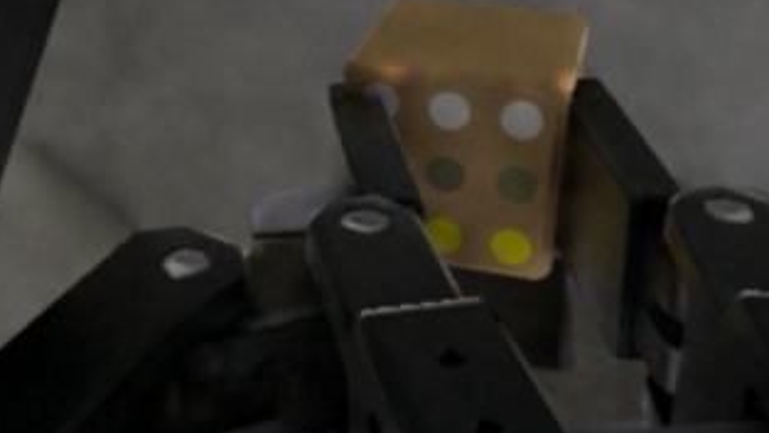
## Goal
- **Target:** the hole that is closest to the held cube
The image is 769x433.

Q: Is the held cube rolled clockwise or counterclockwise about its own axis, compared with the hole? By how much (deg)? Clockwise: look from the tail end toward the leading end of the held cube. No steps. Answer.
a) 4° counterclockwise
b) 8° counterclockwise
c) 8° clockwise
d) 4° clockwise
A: c

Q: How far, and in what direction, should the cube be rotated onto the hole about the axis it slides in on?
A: 8 degrees counterclockwise

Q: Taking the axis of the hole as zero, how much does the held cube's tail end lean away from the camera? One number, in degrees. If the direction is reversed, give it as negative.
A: -1

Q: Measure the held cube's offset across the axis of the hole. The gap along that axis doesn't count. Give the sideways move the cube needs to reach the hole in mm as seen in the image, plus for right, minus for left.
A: +2 mm

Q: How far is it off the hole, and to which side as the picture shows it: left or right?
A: 2 mm to the left

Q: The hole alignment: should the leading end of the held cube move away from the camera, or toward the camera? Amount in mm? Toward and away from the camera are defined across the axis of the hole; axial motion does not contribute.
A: away, 2 mm
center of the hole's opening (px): [467, 300]
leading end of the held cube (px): [460, 217]
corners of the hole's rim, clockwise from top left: [376, 241], [567, 258], [575, 372], [353, 348]
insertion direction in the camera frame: [0.01, 0.93, 0.38]
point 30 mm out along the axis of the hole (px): [478, 123]
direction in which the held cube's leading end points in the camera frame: [0.01, 0.92, 0.40]

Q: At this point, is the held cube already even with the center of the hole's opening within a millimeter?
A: no
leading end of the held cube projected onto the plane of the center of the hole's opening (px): [454, 307]
